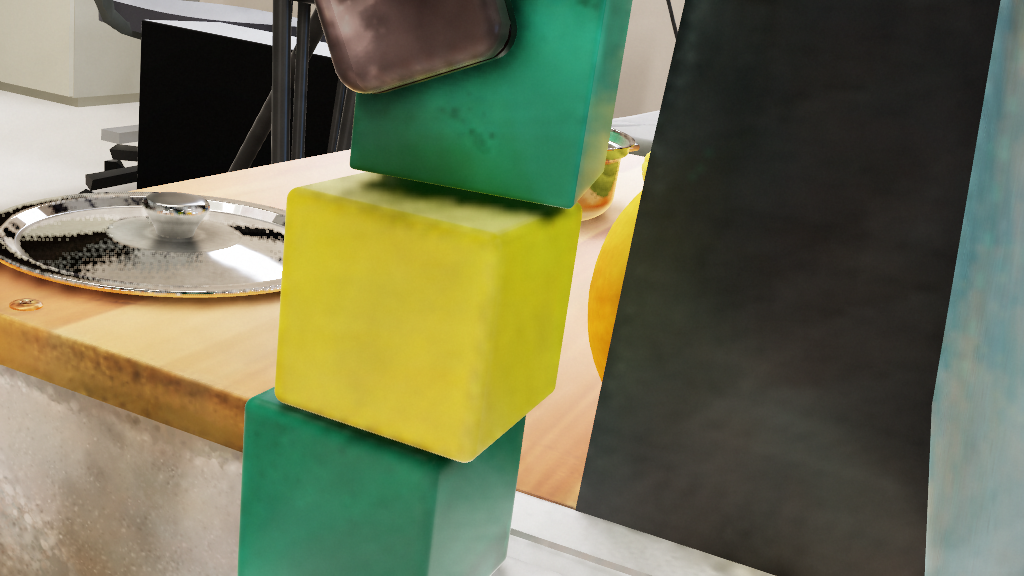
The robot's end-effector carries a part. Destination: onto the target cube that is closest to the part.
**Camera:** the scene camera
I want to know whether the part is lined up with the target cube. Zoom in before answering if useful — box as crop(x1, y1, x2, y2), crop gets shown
crop(190, 0, 740, 550)
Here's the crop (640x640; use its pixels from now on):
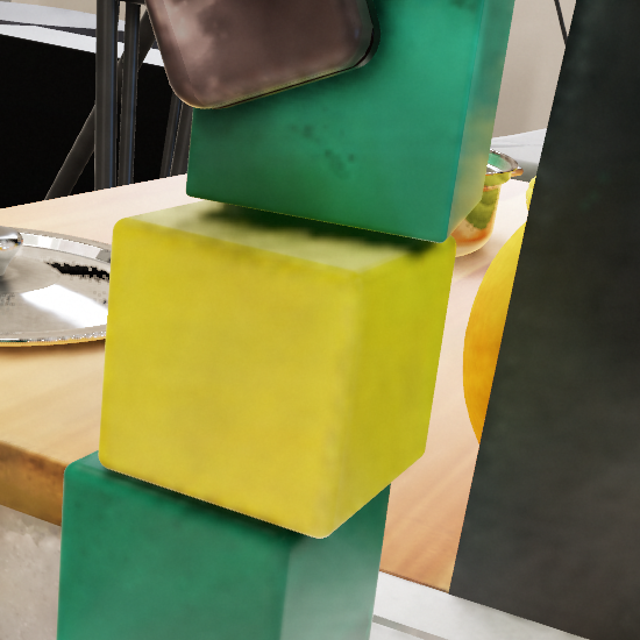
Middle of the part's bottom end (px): (344, 199)
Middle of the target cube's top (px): (296, 224)
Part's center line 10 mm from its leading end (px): (355, 115)
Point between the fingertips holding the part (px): (331, 83)
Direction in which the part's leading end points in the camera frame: [-0.14, 0.95, 0.30]
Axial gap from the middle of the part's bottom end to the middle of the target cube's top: 2 mm
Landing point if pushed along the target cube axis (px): (342, 214)
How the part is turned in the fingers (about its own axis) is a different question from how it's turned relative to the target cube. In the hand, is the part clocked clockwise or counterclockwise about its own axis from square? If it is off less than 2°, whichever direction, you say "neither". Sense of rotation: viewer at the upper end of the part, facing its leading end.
Counterclockwise
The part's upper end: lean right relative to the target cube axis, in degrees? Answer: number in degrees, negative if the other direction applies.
0
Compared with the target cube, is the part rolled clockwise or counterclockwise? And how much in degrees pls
11° counterclockwise
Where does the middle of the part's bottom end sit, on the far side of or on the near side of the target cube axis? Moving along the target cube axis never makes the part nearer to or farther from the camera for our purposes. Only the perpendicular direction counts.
Far side
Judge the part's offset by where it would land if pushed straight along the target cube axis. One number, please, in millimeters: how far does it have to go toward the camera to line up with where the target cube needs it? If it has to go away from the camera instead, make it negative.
+9 mm
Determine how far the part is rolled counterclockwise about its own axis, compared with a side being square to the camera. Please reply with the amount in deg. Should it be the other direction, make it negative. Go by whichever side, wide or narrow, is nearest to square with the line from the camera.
-13
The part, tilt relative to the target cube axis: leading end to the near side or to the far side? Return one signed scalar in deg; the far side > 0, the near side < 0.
0
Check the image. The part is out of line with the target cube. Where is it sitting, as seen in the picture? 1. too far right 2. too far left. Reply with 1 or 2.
1
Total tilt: 0°
